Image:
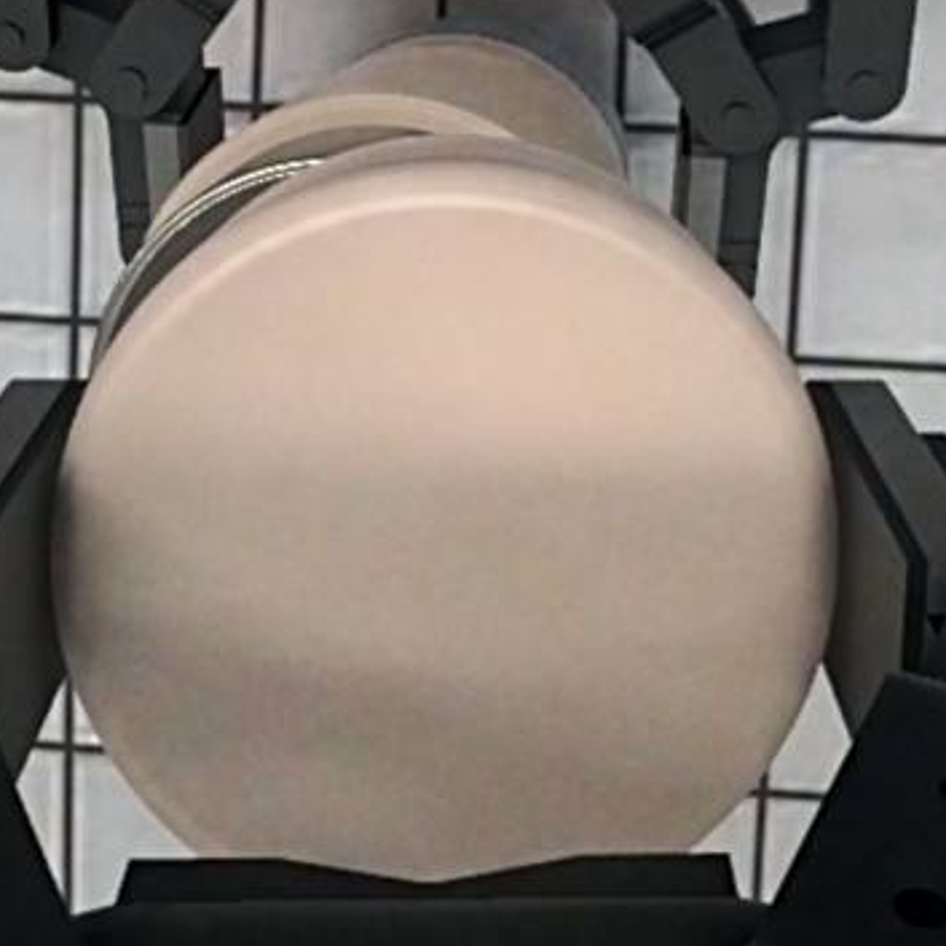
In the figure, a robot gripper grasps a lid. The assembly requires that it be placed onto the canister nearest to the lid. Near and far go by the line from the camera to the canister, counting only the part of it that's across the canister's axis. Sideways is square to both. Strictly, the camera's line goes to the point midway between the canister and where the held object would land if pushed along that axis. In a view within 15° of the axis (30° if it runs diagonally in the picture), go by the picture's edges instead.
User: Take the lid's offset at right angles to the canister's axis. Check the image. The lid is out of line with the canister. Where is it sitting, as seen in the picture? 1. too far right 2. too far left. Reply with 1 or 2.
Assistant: 1
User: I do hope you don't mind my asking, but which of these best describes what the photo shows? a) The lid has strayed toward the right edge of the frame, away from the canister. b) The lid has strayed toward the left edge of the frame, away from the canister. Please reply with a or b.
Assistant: a
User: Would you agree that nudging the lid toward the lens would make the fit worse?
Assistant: Yes
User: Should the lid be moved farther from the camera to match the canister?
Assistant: Yes
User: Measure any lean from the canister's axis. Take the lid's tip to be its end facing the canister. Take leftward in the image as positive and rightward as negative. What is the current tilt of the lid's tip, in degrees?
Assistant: 3.3°
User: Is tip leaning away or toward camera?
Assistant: away
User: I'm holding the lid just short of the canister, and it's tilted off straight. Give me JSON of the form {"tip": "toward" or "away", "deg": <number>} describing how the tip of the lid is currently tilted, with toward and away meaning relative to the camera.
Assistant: {"tip": "away", "deg": 5.1}
